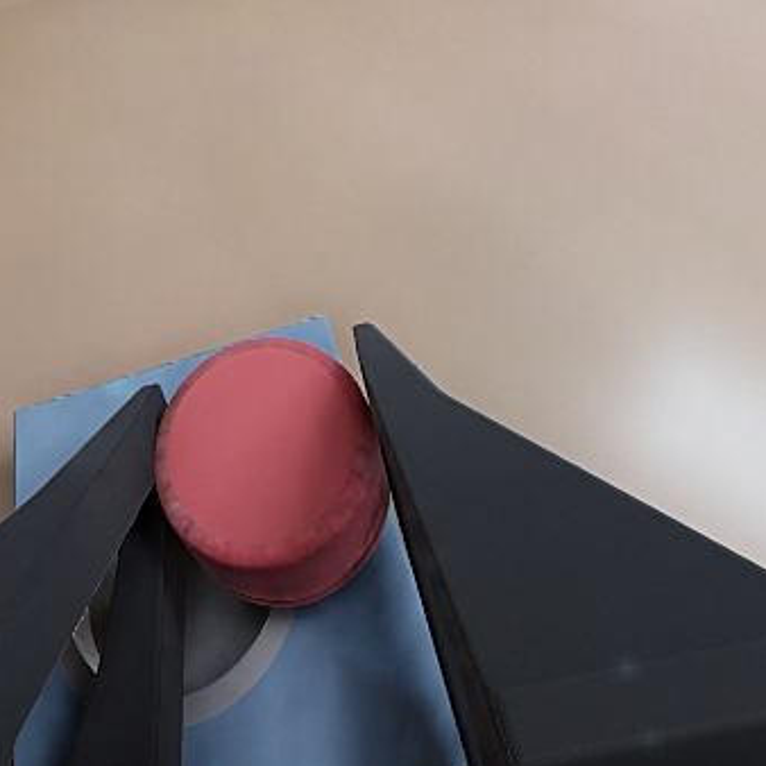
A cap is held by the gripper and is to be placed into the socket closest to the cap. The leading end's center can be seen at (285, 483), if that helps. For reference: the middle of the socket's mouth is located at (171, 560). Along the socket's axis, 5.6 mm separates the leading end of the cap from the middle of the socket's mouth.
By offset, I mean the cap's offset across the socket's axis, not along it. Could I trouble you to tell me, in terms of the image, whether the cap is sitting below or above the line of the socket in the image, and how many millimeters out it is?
Above, 8.3 mm
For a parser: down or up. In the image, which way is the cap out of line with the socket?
up
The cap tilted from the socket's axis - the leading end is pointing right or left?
Right
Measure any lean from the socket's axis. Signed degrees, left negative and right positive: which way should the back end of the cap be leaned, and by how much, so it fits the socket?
+3°
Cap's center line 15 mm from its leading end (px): (264, 445)
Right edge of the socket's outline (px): (280, 555)
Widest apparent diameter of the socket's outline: 258 px
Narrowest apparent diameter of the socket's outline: 209 px
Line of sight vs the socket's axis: 21°
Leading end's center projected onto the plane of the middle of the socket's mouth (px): (290, 495)
